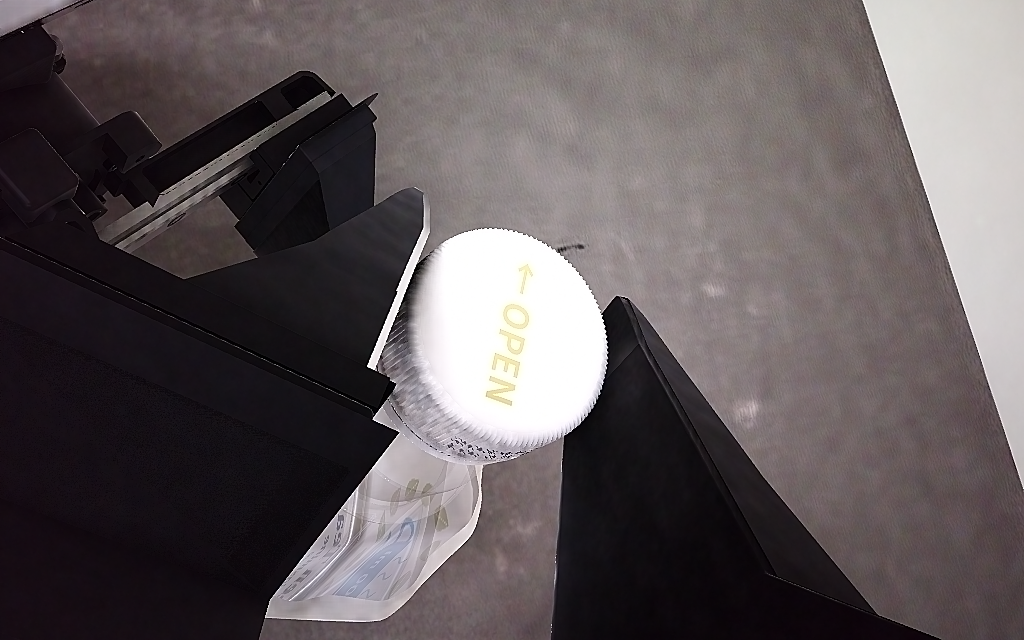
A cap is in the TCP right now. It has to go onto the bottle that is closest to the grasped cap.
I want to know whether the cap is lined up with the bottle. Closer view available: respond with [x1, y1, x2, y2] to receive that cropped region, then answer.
[260, 220, 670, 630]
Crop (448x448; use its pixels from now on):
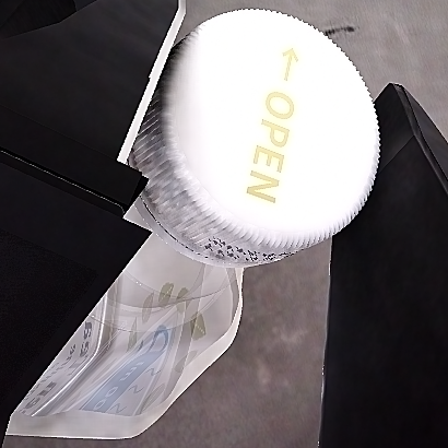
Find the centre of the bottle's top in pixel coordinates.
[183, 205]
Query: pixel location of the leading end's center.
[226, 155]
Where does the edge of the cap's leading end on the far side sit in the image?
[311, 116]
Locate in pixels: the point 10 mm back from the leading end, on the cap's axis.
[260, 134]
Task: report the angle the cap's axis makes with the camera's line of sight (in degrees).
29.4°
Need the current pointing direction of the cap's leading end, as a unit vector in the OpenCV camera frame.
[-0.46, 0.30, 0.84]
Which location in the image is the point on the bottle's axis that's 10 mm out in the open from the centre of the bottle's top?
[216, 191]
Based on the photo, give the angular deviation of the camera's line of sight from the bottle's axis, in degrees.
26.2°
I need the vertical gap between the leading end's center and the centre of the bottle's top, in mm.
5 mm
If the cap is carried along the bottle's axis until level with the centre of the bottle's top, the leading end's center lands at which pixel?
[208, 163]
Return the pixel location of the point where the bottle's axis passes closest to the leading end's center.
[201, 198]
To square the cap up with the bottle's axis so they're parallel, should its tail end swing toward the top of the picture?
No
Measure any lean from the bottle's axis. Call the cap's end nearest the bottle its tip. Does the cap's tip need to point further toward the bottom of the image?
No
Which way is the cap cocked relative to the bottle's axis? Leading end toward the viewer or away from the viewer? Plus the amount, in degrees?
Away, 0.3°
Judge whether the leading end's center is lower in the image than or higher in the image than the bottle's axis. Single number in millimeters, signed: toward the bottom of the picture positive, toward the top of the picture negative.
-4
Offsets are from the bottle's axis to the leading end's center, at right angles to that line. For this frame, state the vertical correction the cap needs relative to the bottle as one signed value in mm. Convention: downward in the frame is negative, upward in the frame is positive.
-4 mm
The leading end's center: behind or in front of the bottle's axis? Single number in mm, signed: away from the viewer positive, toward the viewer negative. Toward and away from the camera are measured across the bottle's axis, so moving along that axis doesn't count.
+6
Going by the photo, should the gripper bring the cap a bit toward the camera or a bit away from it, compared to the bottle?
A bit toward the camera, 6 mm.
